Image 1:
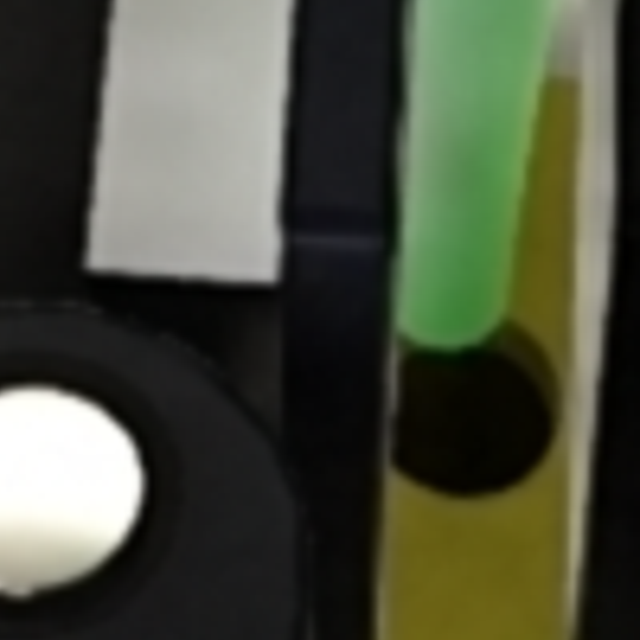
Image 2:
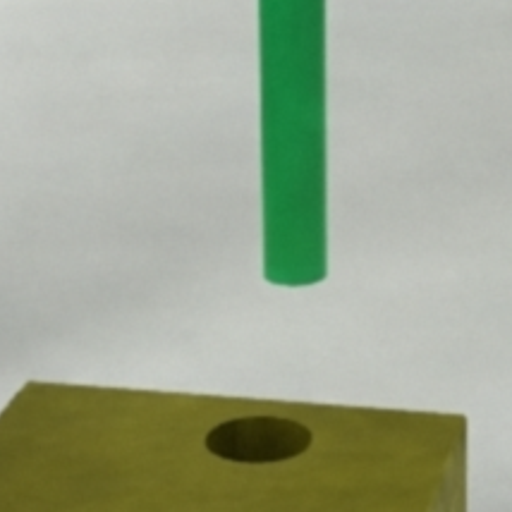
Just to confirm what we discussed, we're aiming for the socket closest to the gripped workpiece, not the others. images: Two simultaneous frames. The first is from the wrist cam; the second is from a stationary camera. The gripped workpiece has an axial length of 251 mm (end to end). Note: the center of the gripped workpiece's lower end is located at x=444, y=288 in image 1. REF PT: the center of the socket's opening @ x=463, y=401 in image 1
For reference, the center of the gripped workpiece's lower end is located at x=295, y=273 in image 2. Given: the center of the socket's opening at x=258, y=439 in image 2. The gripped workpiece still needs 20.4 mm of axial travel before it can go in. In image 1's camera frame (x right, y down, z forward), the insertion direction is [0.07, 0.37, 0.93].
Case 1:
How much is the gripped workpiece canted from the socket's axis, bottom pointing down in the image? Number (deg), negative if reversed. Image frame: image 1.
0

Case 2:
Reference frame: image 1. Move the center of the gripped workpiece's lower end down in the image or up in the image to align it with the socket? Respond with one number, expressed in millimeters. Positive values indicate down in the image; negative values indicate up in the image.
+4.6

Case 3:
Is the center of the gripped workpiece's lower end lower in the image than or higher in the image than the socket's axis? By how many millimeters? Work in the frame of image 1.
higher, 4.6 mm

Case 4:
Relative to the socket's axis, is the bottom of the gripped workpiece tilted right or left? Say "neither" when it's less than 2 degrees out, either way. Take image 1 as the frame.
neither
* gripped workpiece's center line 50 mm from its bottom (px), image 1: x=463, y=152
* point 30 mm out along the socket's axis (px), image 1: x=470, y=341
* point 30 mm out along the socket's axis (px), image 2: x=253, y=198
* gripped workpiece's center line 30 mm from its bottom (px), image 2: x=291, y=20
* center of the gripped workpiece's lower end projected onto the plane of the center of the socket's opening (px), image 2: x=297, y=434
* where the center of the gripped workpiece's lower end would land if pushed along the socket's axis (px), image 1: x=441, y=332

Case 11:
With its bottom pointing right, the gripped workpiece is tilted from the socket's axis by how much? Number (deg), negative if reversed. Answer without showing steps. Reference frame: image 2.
0
